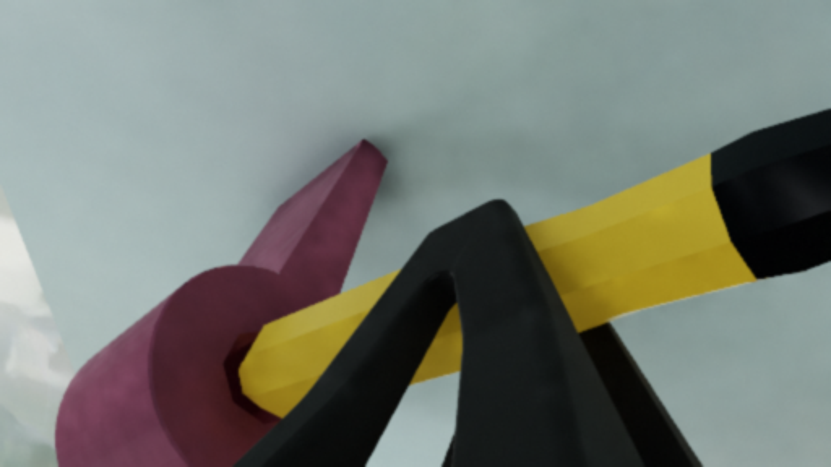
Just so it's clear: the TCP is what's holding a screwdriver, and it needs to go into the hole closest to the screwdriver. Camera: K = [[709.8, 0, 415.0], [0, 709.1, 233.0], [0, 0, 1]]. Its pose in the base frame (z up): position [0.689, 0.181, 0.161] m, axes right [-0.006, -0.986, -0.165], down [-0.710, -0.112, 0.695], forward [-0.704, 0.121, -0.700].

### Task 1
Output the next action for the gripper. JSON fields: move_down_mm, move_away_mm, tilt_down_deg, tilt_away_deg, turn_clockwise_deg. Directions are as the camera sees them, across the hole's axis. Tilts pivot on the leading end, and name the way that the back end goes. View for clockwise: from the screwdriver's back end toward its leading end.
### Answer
{"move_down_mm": 0.0, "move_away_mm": 1.9, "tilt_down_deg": -7, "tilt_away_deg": 1, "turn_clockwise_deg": 0}

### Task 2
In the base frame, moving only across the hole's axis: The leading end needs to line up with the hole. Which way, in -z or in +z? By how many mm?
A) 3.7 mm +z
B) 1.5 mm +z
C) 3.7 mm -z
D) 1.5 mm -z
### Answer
D

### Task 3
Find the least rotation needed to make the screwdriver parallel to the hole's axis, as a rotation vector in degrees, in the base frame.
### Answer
[3, 3, 5]

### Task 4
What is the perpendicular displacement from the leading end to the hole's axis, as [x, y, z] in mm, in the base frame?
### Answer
[-0.8, -0.8, -1.5]

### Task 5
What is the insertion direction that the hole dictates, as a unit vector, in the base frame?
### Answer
[-0.72, 0.70, 0.00]

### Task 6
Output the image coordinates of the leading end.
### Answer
(263, 377)

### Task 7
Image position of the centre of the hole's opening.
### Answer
(267, 375)

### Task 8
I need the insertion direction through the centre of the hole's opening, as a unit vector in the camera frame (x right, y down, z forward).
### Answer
[-0.68, 0.43, 0.59]

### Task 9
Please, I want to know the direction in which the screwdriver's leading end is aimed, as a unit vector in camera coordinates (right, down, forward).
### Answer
[-0.73, 0.33, 0.61]

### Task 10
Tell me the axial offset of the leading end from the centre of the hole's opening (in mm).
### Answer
1.0 mm

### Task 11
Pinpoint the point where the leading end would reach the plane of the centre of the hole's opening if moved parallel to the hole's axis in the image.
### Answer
(260, 378)
